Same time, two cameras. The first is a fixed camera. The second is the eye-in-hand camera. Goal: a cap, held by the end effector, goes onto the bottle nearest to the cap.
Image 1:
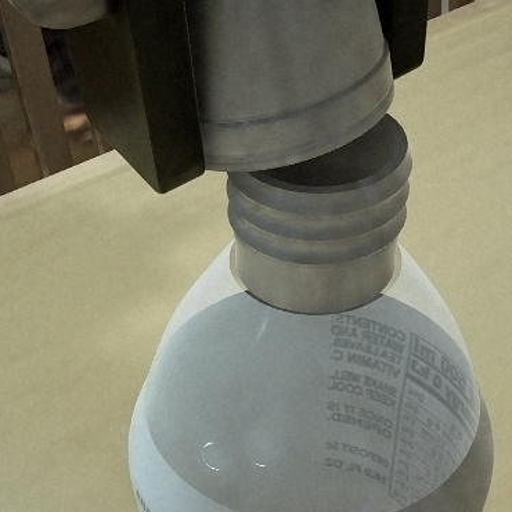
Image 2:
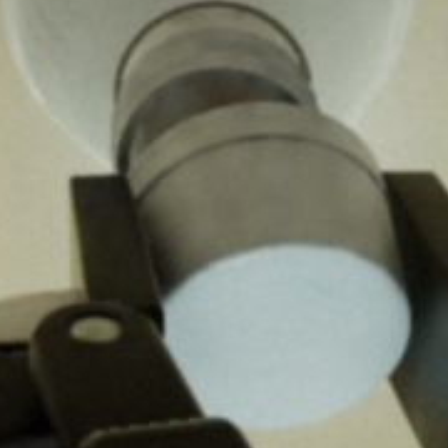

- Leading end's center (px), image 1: (277, 113)
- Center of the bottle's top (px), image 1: (318, 141)
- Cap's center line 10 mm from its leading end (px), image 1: (262, 44)
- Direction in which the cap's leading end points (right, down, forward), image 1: [0.22, 0.74, 0.63]
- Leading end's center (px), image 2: (248, 209)
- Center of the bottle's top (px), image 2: (217, 161)
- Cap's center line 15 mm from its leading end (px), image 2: (267, 293)
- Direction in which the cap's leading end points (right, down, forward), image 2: [-0.03, -0.64, 0.77]
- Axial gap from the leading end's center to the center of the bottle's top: 3.6 mm
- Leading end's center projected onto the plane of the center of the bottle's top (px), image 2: (246, 195)
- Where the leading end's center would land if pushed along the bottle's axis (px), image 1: (277, 135)
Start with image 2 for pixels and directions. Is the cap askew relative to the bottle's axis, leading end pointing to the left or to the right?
Left
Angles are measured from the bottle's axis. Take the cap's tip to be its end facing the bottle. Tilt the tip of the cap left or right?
Right
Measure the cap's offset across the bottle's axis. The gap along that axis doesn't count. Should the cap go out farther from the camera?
No
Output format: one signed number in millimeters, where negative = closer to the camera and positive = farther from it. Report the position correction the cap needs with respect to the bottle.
-5.1
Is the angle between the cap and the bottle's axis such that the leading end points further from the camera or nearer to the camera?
Nearer
